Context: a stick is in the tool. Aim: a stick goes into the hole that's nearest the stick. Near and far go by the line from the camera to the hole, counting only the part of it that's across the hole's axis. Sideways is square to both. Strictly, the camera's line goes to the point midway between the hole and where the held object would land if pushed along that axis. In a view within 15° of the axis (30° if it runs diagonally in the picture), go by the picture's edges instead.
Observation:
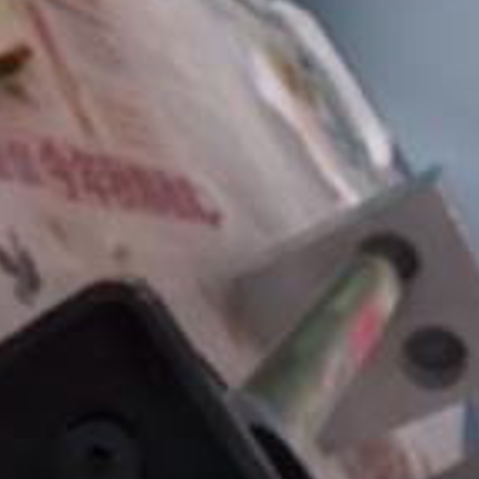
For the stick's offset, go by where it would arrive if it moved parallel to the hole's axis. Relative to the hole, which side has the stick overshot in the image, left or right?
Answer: Left
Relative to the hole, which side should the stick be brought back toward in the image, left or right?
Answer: Right
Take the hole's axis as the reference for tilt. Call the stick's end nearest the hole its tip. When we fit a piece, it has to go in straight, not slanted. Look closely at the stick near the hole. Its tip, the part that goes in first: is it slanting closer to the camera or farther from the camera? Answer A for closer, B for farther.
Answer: A
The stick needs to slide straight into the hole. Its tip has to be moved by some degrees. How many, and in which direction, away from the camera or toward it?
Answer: 8 degrees, away from the camera.
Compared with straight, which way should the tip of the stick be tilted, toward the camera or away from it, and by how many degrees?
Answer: Away from the camera, 8°
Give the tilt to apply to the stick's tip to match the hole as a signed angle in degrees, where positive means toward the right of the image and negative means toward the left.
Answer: -5°
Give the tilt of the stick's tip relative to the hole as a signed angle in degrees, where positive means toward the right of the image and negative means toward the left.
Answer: +5°
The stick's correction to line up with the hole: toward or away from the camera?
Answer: Toward
